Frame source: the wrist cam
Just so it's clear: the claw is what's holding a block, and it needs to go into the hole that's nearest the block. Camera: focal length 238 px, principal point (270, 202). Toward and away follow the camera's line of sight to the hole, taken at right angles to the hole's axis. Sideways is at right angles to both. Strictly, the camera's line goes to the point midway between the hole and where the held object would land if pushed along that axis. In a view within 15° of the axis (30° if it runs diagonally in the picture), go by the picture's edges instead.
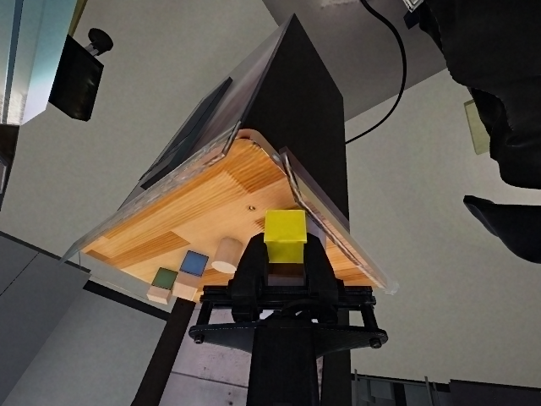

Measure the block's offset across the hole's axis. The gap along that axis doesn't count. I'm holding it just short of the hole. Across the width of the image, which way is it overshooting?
To the right.
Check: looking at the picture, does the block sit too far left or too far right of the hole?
Too far right
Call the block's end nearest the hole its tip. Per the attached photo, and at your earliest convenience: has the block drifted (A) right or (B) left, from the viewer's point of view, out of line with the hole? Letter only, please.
A
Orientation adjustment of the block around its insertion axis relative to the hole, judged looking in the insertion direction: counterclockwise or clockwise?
clockwise
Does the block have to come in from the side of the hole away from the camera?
Yes
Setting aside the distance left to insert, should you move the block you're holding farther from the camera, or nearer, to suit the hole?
Nearer
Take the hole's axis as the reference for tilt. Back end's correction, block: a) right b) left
b
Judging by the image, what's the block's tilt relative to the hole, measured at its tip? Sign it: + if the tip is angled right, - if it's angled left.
-13°
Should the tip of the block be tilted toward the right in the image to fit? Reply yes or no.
yes
